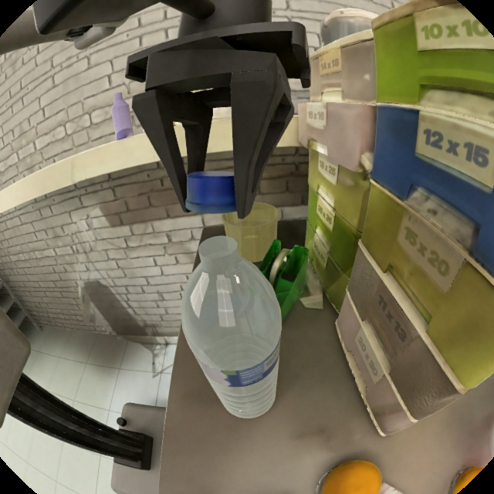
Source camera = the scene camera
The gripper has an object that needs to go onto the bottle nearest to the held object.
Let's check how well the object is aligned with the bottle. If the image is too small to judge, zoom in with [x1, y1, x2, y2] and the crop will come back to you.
[130, 150, 280, 300]
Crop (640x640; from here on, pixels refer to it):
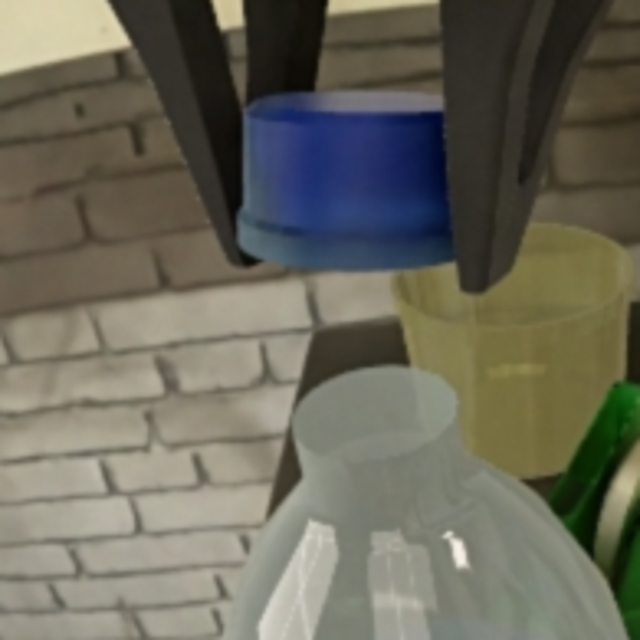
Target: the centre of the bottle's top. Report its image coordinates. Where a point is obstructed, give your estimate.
[373, 410]
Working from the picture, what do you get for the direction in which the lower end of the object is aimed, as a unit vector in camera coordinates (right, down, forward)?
[-0.06, 0.91, 0.41]
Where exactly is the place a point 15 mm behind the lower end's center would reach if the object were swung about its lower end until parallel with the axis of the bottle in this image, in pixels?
[345, 139]
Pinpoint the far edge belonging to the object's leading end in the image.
[353, 211]
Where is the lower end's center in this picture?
[360, 237]
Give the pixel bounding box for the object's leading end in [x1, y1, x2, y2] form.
[238, 211, 482, 271]
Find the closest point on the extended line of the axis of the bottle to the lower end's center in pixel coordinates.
[347, 253]
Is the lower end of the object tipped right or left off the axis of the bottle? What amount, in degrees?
9° left
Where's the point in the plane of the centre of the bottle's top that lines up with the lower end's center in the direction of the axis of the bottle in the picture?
[384, 390]
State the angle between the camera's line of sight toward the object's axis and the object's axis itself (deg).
76
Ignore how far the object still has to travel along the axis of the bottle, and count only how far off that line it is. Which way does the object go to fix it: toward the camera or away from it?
Toward the camera, 4.9 mm.
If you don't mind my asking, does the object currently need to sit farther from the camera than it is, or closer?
closer
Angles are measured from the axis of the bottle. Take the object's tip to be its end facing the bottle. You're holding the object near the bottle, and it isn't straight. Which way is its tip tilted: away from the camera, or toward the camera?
toward
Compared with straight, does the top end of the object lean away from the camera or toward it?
away
